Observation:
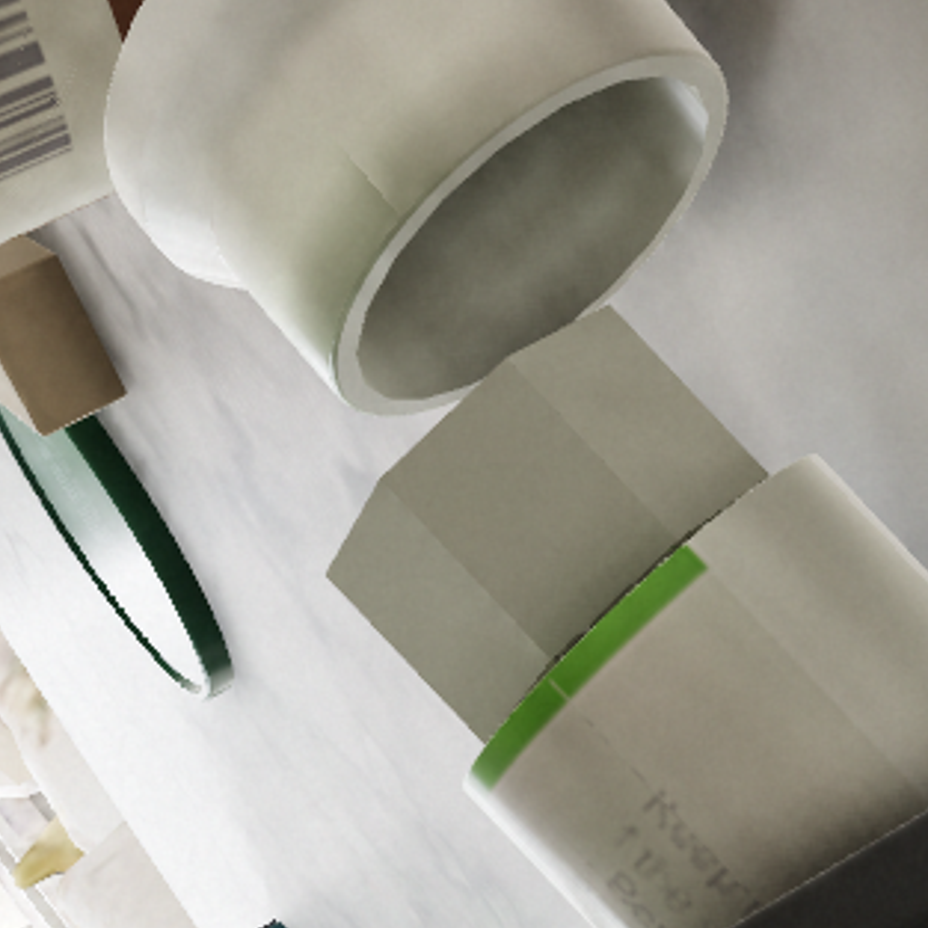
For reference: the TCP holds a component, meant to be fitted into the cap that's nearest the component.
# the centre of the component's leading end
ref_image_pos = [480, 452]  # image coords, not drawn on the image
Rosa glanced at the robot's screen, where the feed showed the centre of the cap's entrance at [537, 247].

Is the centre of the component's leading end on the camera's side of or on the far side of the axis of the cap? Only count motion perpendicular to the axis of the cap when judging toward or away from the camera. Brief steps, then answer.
Leading end at [480, 452], cap at [537, 247]
Gap along the axis ≈ 6.4 mm
Pushed straight in, it lands at [414, 371]
Its miss has a component of 14.5 px away from the camera
Scale that way ≈ 6.78 px/mm
Offset = 14.5 / 6.78 = 2.1 mm
=> far side
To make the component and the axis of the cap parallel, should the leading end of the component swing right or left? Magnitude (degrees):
right, 4 degrees
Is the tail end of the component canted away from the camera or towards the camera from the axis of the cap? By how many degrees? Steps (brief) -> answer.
If it were straight, the component would be seen about 71° from end-on
It's seen about 76° from end-on
Its tail end leans 76 - 71 = 5° away from the camera, so its leading end points towards the camera
=> away, 5 degrees
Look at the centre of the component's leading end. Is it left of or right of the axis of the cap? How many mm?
left, 10.2 mm
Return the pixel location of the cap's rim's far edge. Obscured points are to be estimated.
[579, 314]
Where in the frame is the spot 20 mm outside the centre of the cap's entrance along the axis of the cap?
[755, 509]
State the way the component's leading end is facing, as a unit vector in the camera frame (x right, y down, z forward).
[-0.68, -0.73, -0.01]
